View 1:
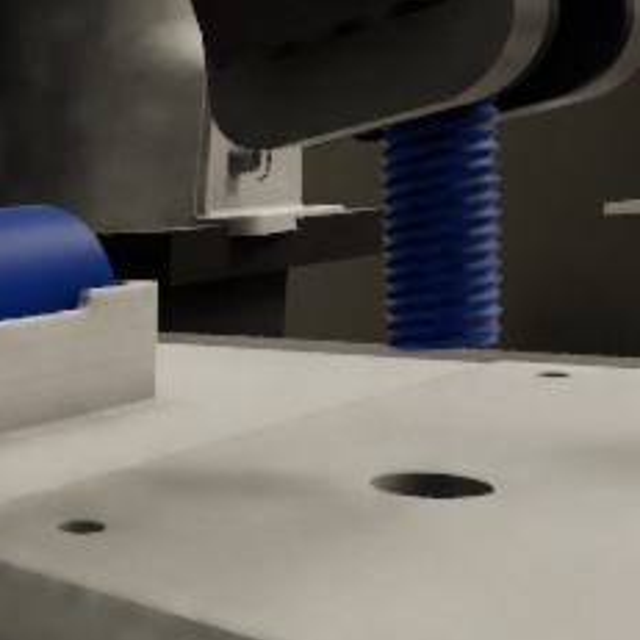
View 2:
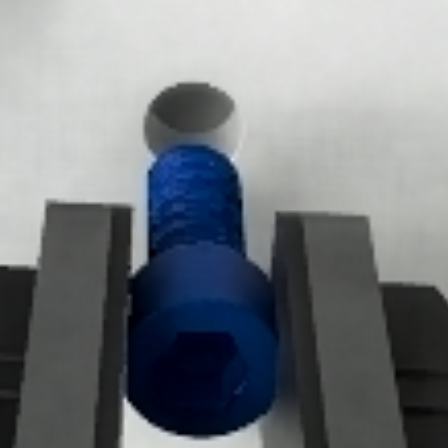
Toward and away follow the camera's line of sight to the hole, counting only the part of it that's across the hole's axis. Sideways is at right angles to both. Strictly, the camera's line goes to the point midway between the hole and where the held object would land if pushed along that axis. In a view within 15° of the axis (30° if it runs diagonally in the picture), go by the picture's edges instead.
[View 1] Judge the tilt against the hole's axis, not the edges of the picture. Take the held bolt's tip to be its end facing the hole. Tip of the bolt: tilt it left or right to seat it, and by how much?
Left by 5°
